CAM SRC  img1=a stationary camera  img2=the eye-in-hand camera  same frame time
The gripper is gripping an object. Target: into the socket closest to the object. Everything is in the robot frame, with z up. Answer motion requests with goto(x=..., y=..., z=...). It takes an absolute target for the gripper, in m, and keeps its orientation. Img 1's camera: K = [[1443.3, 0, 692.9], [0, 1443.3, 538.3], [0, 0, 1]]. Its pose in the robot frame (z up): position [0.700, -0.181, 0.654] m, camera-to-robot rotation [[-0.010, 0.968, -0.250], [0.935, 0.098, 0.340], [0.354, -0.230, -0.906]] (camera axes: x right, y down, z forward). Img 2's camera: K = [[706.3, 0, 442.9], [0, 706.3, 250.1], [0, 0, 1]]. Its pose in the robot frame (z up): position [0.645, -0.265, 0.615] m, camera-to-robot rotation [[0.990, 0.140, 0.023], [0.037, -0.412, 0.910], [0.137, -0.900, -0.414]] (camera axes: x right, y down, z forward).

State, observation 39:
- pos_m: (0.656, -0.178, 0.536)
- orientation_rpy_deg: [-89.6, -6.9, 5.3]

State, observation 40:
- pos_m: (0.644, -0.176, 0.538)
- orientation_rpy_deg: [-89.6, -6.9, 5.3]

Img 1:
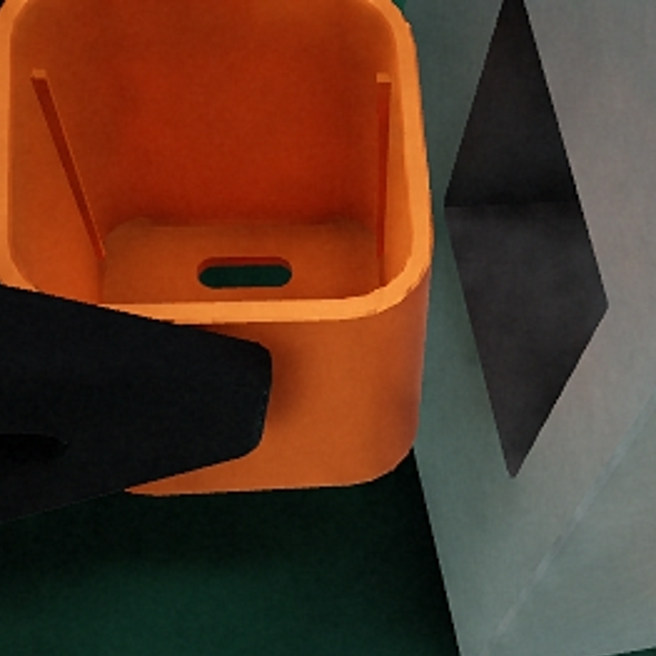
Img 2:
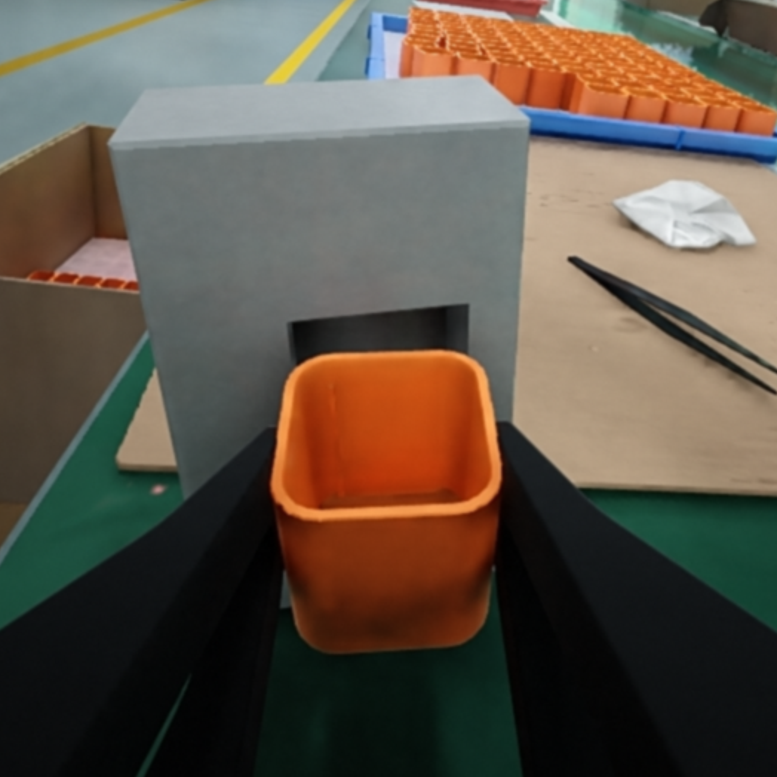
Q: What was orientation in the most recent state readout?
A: [-89.6, -6.9, 5.3]
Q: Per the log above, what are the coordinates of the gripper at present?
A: (0.644, -0.176, 0.538)
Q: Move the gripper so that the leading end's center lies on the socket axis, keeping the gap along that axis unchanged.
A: goto(x=0.644, y=-0.176, z=0.538)
